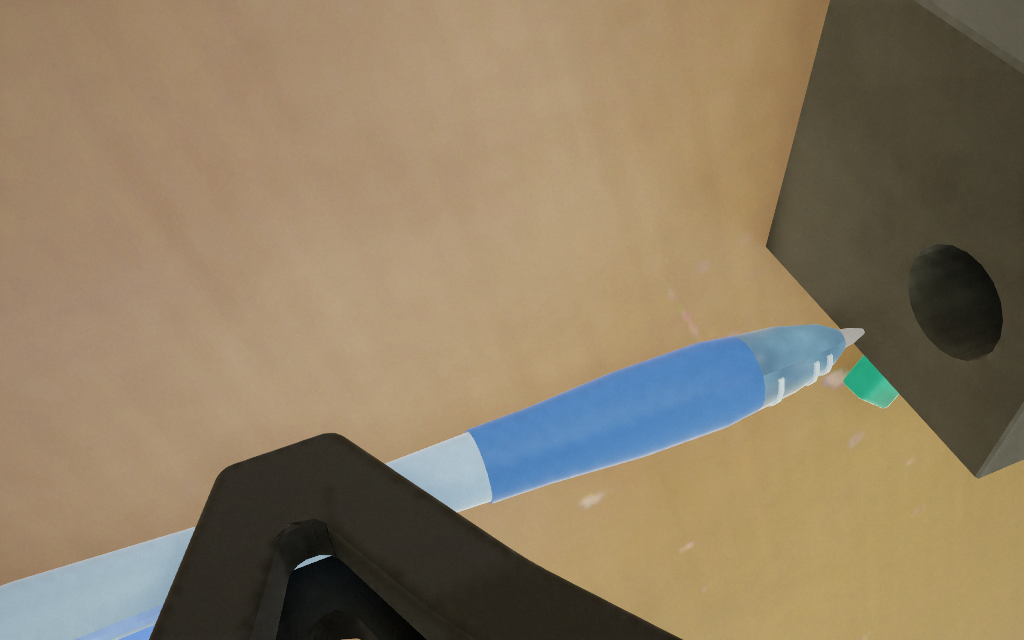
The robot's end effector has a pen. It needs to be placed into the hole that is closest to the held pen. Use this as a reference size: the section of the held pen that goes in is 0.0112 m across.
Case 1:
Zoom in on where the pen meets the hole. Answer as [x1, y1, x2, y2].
[454, 0, 1024, 570]
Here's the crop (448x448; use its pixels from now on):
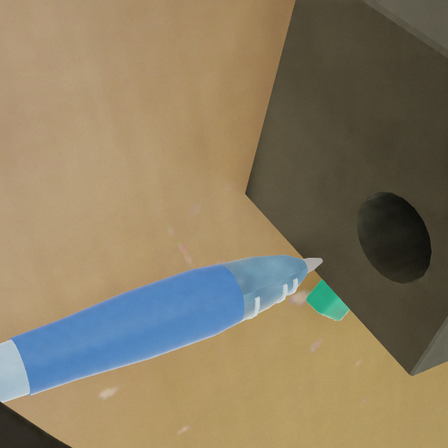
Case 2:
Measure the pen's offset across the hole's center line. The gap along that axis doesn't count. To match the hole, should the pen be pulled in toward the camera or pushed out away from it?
Pulled in
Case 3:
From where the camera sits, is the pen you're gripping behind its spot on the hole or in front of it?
Behind
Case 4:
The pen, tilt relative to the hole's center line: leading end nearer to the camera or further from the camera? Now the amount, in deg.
Nearer, 1°
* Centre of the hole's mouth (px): (391, 238)
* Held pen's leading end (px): (321, 260)
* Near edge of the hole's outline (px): (425, 225)
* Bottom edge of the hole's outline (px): (411, 283)
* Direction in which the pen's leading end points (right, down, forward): [0.92, -0.29, 0.25]
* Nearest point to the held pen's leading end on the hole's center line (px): (350, 253)
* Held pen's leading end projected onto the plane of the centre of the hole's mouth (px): (360, 246)
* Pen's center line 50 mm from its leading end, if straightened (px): (56, 355)
